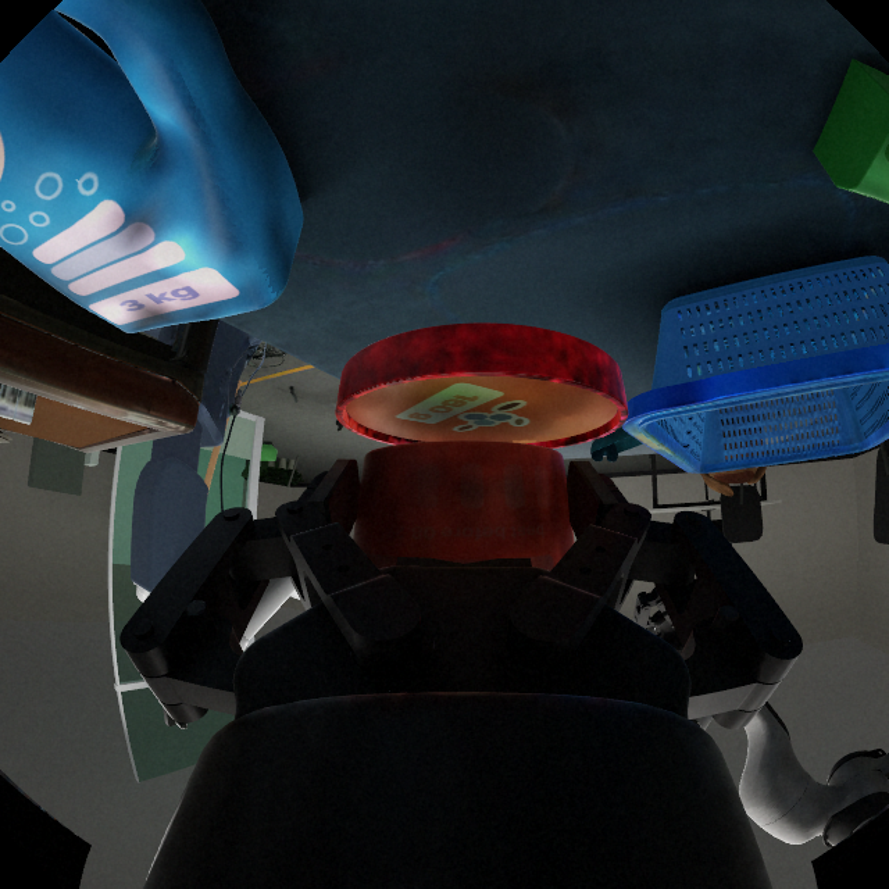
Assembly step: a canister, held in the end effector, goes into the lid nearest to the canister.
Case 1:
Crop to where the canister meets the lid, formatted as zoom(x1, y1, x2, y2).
zoom(200, 250, 750, 800)
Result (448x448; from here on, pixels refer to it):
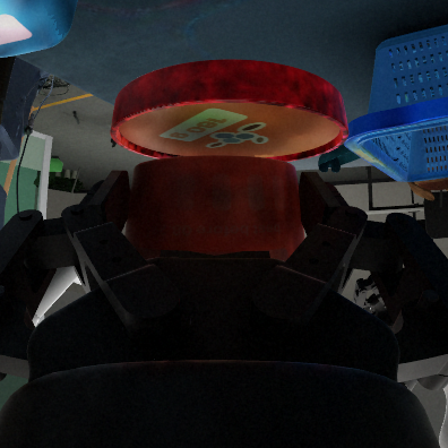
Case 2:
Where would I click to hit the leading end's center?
(214, 169)
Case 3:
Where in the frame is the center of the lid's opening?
(229, 144)
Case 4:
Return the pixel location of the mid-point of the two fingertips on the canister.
(214, 186)
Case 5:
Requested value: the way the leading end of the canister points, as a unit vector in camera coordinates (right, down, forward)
[0.01, -0.98, 0.17]
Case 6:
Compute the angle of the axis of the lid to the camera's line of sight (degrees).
75.6
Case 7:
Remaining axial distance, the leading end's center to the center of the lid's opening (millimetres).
11 mm
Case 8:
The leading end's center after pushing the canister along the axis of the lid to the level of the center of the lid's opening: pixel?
(215, 149)
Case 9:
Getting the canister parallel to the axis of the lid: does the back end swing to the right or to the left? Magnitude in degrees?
0.9° left
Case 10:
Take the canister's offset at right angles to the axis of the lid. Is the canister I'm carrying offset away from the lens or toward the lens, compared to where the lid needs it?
It's offset away from the lens.
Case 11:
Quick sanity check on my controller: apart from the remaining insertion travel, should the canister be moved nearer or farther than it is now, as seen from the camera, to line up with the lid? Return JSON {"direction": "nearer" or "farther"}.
{"direction": "nearer"}
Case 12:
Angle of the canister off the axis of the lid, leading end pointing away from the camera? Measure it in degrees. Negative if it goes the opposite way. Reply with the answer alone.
-1.8
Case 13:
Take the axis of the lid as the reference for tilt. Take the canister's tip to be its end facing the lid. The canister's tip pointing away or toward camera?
toward
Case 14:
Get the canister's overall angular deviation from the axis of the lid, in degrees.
2.0
